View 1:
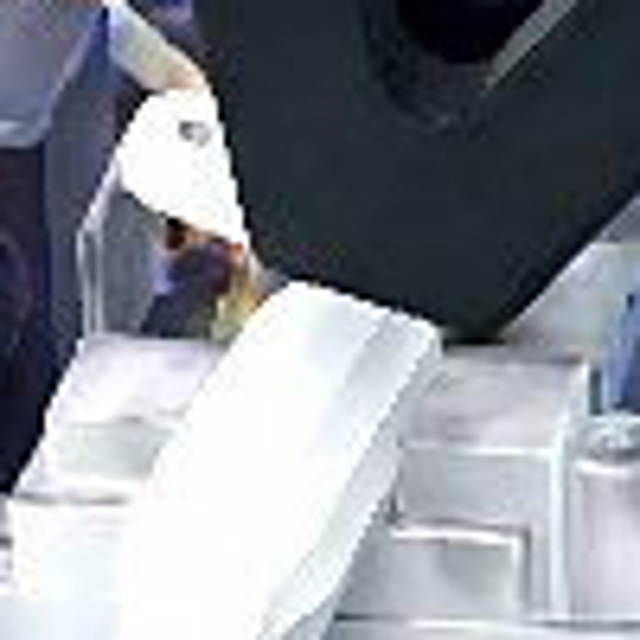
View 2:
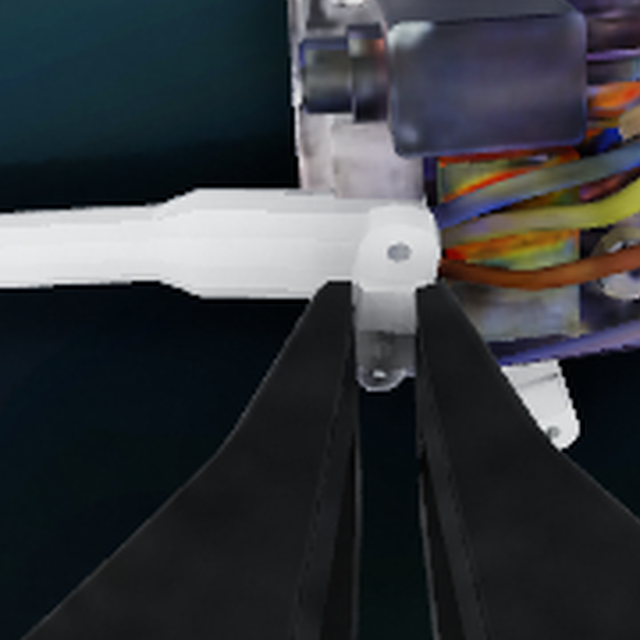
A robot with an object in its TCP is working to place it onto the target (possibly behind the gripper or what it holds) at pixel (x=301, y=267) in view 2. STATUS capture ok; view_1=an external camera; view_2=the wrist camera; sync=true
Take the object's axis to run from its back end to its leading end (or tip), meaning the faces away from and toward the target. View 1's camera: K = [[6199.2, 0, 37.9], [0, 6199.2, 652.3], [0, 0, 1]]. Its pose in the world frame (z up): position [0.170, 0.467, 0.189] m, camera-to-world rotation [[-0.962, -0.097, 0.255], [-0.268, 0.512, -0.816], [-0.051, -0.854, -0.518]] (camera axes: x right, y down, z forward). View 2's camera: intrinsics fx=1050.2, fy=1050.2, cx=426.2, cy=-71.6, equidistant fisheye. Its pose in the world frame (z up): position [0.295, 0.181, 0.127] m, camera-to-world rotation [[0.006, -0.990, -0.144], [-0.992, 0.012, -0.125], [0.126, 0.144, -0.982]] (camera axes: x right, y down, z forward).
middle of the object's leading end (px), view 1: (301, 224)
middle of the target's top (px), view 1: (274, 385)
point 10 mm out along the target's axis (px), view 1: (268, 221)
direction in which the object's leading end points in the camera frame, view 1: [-0.20, 0.75, 0.63]
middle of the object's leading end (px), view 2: (389, 283)
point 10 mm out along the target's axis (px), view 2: (303, 312)
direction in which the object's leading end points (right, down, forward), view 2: [-0.04, -0.42, 0.91]
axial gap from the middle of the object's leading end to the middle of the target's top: 5.2 mm
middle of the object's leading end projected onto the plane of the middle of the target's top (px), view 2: (385, 260)
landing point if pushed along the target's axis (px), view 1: (304, 308)
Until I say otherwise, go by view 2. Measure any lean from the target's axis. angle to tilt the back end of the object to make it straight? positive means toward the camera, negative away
+16°
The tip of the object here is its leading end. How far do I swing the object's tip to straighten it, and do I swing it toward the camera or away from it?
16°, away from the camera
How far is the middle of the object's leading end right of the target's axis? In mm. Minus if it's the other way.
8.9
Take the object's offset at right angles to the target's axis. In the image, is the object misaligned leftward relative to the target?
No
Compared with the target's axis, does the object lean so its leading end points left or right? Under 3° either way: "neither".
right
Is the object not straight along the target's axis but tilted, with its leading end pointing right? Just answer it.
yes
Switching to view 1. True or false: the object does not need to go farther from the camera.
True
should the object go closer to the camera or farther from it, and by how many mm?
closer to the camera, 8.7 mm
